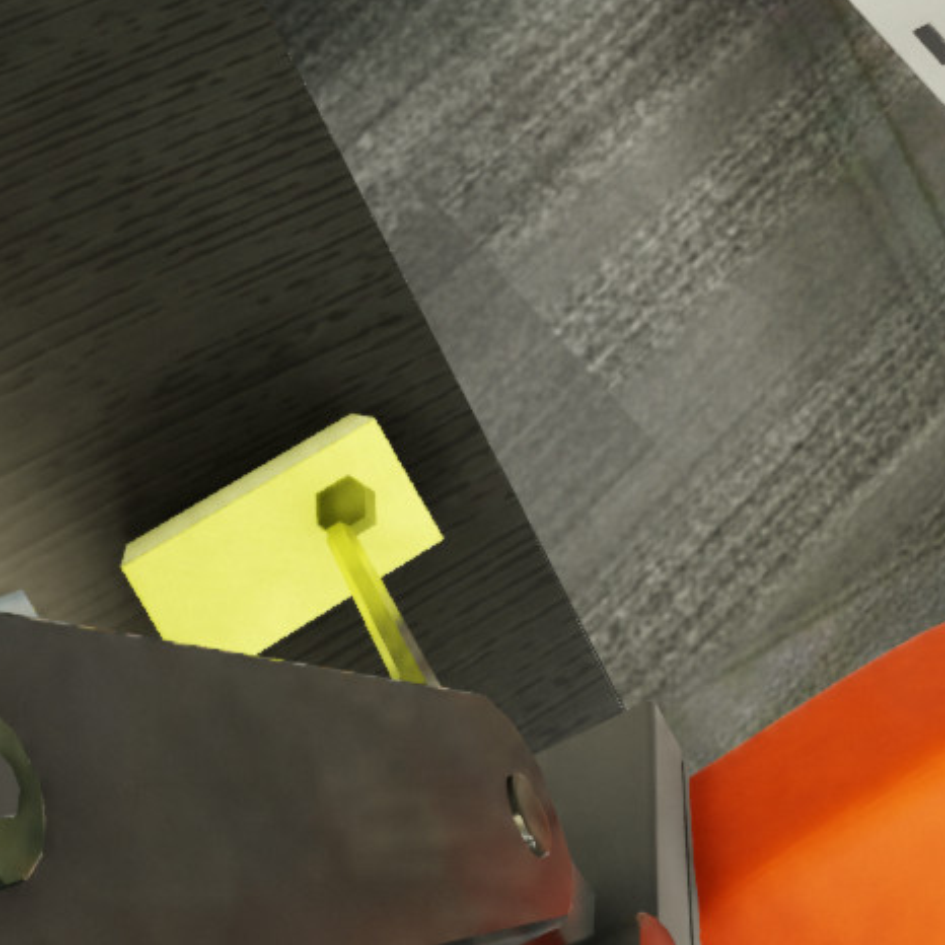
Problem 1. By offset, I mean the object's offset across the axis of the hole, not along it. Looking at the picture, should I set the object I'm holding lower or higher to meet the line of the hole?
higher

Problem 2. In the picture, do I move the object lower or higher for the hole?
Move it higher in the picture.

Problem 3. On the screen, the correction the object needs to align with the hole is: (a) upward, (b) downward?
(a) upward

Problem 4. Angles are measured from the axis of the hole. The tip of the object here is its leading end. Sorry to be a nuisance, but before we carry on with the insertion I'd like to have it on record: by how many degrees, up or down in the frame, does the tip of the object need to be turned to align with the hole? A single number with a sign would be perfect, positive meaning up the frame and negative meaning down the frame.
-6°

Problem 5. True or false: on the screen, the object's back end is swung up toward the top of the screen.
False

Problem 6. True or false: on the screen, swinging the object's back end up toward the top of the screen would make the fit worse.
False

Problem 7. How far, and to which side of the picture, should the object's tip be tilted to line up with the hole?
4° to the right

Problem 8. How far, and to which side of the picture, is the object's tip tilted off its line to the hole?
4° to the left

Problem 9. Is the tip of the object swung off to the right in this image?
No.

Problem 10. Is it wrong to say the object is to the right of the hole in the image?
Yes

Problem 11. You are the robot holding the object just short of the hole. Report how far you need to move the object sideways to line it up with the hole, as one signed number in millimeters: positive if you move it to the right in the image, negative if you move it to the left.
+1.2 mm

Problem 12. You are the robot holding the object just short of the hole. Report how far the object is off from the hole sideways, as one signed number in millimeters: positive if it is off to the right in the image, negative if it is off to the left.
-1.2 mm
